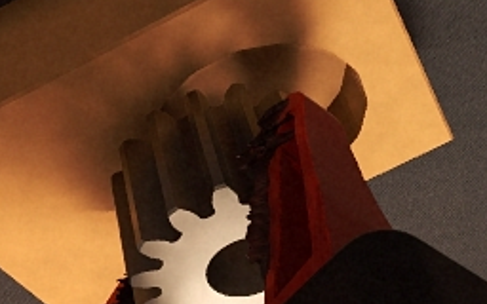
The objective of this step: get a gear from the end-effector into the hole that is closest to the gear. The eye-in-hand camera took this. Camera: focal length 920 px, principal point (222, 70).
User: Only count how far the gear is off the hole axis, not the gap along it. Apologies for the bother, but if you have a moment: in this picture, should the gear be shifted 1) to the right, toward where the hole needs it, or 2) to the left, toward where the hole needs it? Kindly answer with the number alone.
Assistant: 1
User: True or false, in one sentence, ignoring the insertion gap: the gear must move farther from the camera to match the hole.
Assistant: False, it must not move farther from the camera.
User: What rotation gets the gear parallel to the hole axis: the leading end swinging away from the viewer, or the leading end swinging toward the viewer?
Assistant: toward
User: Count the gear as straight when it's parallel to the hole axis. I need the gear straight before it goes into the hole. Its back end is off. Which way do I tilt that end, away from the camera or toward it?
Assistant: Away from the camera.
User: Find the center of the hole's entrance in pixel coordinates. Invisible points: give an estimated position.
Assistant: (261, 128)
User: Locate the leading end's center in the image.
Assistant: (219, 168)
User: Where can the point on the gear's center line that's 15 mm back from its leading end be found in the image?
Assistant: (236, 223)
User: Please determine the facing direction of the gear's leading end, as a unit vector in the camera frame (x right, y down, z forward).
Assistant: [-0.21, -0.59, 0.78]
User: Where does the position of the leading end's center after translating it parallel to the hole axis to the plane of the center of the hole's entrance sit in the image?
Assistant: (214, 151)
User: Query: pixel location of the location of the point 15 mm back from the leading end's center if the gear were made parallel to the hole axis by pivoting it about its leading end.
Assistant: (236, 227)
